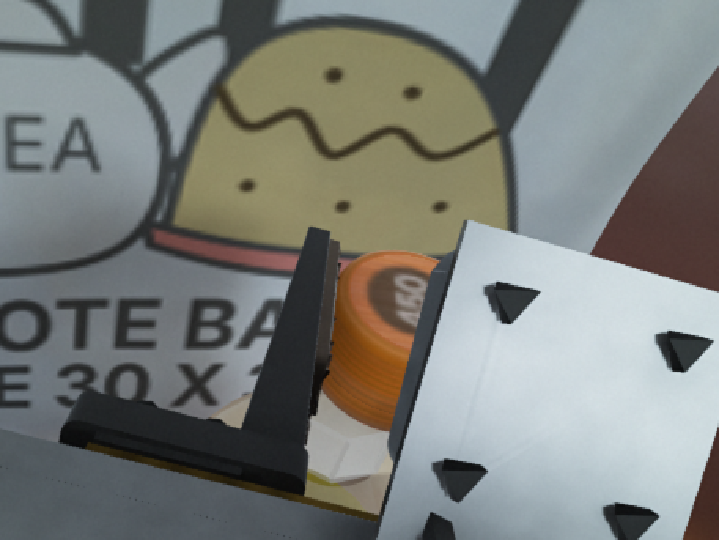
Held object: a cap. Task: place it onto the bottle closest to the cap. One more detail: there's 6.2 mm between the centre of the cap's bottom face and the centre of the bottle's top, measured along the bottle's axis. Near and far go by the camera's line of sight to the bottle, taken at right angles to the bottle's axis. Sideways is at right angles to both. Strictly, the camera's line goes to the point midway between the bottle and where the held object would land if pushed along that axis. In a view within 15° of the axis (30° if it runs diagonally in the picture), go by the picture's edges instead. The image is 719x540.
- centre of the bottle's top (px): (350, 387)
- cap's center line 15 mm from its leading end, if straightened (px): (411, 323)
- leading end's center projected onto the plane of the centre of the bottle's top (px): (380, 389)
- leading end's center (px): (388, 371)
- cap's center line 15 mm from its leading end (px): (412, 316)
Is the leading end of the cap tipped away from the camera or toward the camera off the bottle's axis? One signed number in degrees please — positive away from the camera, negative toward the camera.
-6
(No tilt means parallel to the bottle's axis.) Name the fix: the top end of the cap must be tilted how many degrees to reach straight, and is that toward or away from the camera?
6 degrees toward the camera
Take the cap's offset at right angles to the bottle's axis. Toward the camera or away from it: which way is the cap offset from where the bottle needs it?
Away
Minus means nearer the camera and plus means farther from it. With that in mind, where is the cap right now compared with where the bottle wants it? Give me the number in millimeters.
+3 mm
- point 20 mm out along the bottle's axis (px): (378, 325)
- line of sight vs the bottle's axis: 38°
